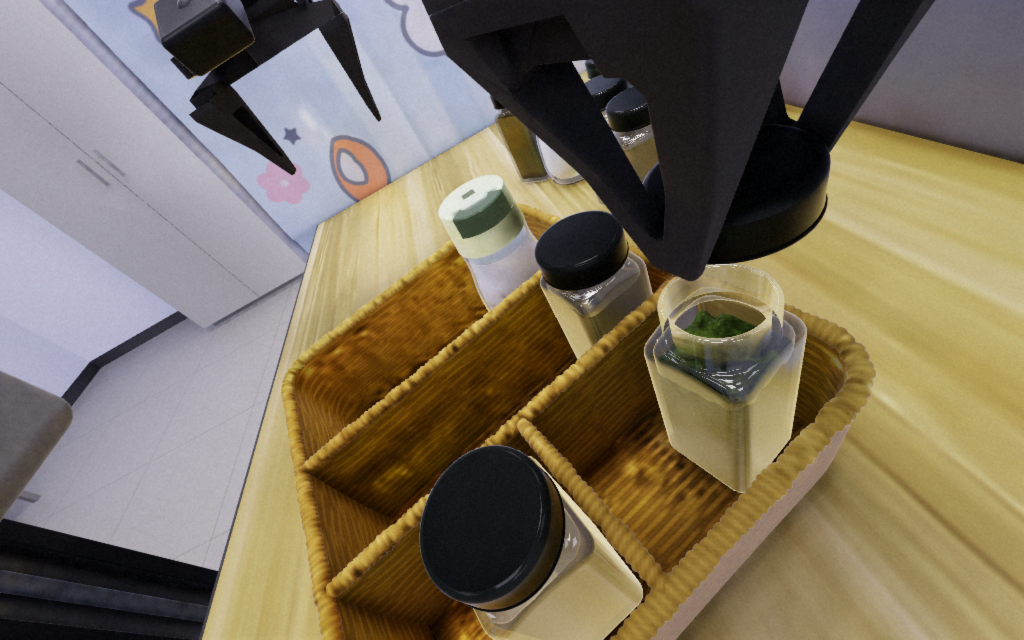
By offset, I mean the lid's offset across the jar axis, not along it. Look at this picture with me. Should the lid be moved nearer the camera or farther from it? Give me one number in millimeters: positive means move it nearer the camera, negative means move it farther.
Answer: +2.9 mm
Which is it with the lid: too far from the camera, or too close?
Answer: Too far from the camera, 2.9 mm.
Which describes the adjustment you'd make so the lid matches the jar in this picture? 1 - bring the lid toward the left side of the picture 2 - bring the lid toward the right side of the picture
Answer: 1
